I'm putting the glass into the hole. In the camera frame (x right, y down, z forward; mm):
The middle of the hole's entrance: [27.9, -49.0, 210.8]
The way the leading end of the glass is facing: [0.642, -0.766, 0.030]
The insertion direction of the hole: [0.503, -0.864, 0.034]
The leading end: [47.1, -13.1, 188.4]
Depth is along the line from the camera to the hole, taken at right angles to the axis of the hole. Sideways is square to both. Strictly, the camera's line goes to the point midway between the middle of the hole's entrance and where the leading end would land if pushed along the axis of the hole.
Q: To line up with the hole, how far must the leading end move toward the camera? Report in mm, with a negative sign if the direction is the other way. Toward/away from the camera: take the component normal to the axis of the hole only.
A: -19
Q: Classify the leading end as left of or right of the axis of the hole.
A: right
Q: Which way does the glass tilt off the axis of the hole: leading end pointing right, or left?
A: right
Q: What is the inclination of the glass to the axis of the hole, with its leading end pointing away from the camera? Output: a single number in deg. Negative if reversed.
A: 1
